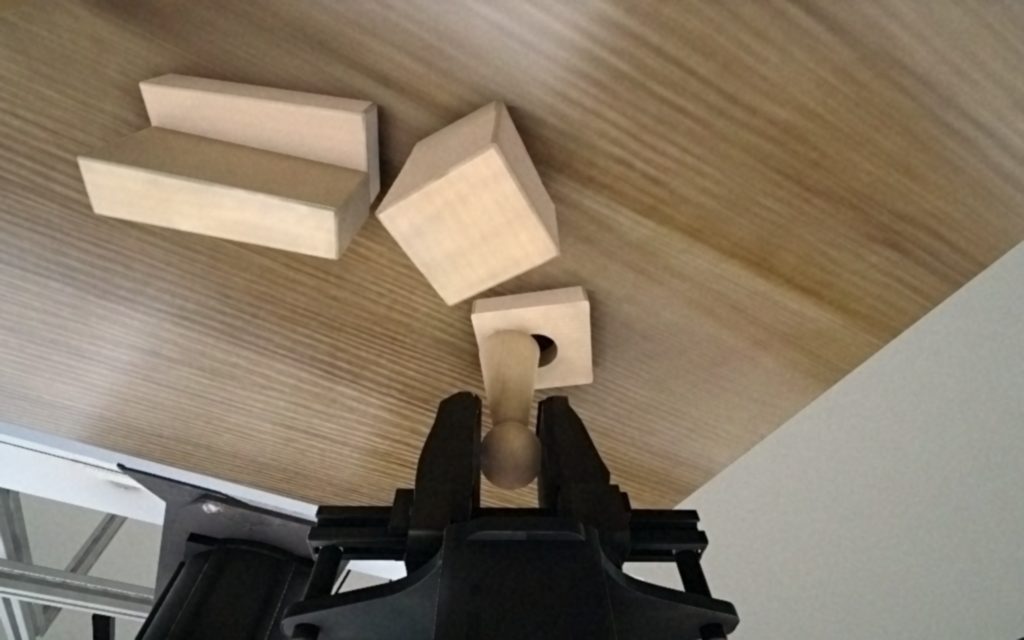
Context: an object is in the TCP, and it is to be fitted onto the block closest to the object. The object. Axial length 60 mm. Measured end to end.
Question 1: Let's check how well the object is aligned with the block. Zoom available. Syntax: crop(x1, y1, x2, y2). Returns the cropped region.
crop(340, 230, 640, 530)
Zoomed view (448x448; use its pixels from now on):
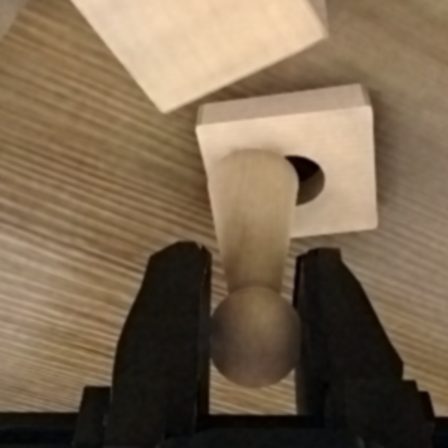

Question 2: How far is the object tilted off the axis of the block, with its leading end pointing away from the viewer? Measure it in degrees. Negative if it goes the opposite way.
0

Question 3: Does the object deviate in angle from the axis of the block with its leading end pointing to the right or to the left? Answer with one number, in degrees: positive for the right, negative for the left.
-1
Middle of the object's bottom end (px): (253, 183)
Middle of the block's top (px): (292, 180)
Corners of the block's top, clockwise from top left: (193, 125), (372, 104), (379, 229), (223, 245)
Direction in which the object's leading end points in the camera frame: [-0.01, -0.59, 0.81]
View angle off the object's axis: 40°
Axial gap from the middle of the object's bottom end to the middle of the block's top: 1.0 mm
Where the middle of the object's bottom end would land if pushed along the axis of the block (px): (253, 181)
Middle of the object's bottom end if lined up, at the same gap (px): (292, 183)
